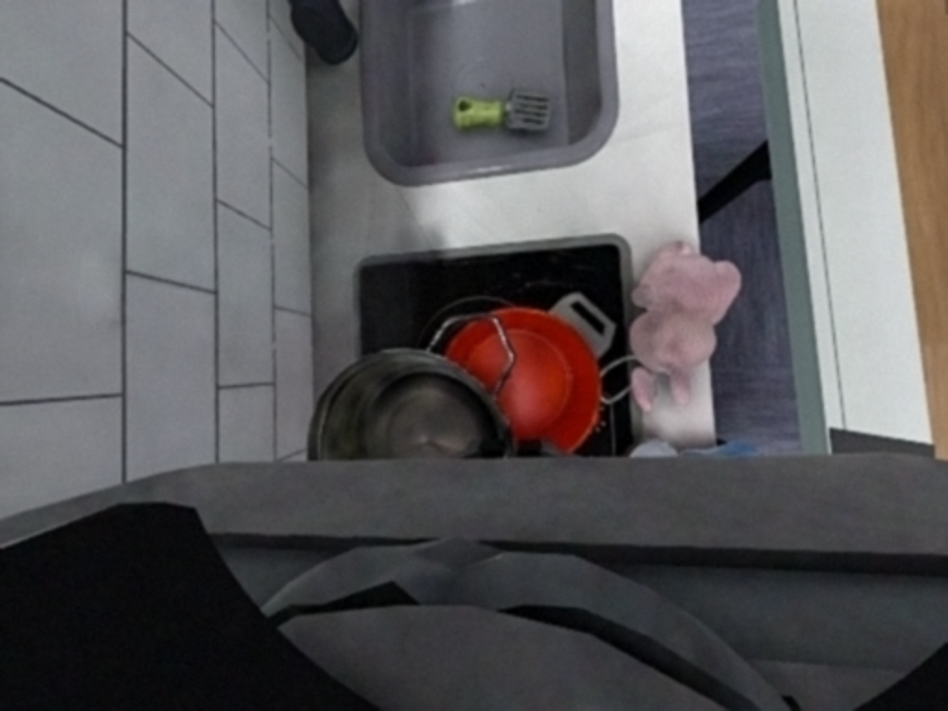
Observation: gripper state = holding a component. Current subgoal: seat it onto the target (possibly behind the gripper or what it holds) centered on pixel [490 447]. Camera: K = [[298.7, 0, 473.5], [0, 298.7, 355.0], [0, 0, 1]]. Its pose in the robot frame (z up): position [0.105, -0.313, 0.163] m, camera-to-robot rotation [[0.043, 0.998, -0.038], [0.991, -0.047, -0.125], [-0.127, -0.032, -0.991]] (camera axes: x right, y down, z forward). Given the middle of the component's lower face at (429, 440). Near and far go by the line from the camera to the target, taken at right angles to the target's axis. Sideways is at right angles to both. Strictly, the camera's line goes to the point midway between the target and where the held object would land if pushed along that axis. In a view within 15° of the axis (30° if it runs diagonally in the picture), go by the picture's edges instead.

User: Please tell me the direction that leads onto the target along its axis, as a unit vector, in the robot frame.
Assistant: [0.00, 0.00, -1.00]
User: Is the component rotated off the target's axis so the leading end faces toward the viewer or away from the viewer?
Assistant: toward
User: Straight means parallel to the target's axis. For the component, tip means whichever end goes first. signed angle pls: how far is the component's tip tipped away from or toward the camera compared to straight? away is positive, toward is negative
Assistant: -7°
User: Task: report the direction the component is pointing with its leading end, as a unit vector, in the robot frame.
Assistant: [-0.08, 0.10, -0.99]
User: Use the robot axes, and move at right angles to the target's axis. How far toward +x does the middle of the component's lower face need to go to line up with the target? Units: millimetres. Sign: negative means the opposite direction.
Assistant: 17
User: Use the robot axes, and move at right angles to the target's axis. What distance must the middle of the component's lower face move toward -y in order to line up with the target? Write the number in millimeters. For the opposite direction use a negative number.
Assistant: -29
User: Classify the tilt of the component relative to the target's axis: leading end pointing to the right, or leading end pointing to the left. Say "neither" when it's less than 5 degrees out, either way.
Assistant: neither
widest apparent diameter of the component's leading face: 153 px
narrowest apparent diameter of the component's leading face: 138 px
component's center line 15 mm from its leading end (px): (417, 451)
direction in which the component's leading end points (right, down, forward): [0.22, -0.06, 0.97]
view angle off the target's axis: 16 degrees
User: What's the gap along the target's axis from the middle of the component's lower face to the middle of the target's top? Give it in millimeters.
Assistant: Unclear from this far: about 41 to 63 mm. A closer look would help.
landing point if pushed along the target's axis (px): (447, 423)
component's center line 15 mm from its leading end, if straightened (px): (420, 448)
